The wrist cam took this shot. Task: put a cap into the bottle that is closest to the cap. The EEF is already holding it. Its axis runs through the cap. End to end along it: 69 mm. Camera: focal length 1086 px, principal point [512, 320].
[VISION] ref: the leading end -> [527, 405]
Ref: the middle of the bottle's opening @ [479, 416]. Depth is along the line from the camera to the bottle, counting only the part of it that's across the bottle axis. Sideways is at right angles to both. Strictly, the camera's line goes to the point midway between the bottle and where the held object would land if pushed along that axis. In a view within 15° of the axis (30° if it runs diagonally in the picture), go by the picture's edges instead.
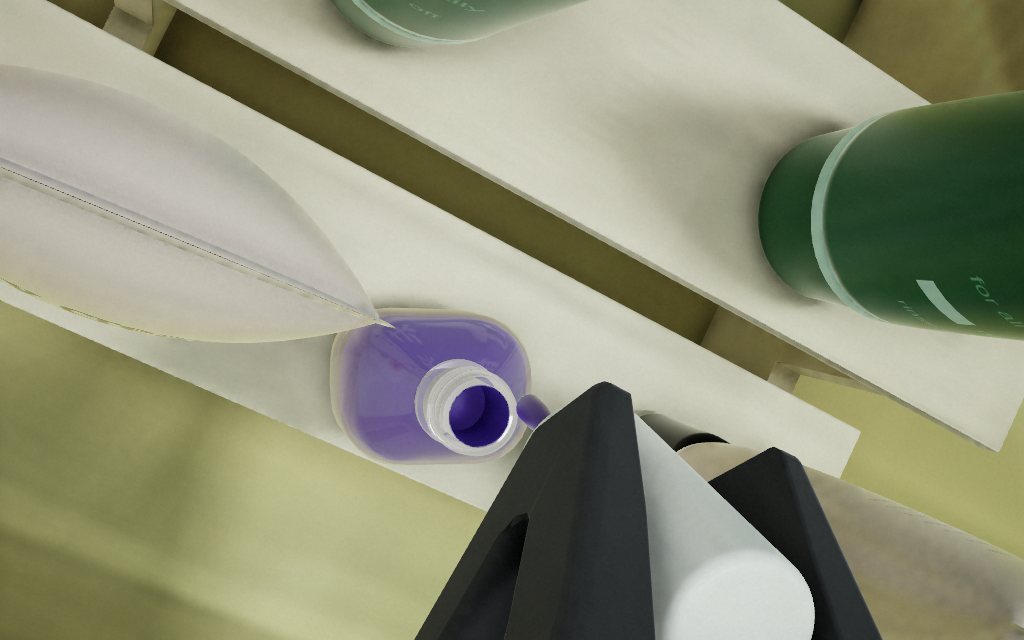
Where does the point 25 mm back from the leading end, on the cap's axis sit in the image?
[580, 462]

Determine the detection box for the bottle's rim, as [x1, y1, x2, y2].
[450, 386, 508, 446]

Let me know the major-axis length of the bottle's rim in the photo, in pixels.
62 px

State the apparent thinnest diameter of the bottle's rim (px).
58 px

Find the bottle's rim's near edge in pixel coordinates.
[454, 401]

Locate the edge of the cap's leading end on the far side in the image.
[538, 411]

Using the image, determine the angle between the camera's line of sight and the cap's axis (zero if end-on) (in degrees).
22°

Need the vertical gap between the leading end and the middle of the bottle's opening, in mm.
6.0 mm

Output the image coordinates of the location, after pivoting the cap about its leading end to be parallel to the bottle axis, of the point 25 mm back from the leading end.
[593, 439]

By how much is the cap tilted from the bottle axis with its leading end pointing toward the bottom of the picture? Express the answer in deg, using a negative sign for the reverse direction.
-7

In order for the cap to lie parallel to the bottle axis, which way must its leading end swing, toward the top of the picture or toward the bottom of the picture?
down

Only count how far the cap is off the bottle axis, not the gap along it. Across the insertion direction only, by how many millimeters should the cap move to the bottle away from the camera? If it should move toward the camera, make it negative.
-3.2 mm

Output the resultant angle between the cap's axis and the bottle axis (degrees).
7°
